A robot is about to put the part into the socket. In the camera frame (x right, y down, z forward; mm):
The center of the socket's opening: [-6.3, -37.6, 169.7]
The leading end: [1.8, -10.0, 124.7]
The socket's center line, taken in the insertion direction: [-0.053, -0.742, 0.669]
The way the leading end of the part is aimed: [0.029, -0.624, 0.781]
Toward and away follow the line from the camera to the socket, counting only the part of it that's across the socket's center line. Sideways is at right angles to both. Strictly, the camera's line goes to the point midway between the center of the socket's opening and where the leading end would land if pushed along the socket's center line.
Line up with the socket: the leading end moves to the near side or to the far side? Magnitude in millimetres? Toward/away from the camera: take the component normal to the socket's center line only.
14.7 mm to the far side
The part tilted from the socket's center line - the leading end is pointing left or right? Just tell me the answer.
right
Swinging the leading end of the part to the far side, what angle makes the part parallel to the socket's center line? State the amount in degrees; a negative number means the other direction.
-10
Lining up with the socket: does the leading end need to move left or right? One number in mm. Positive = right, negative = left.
-6.0
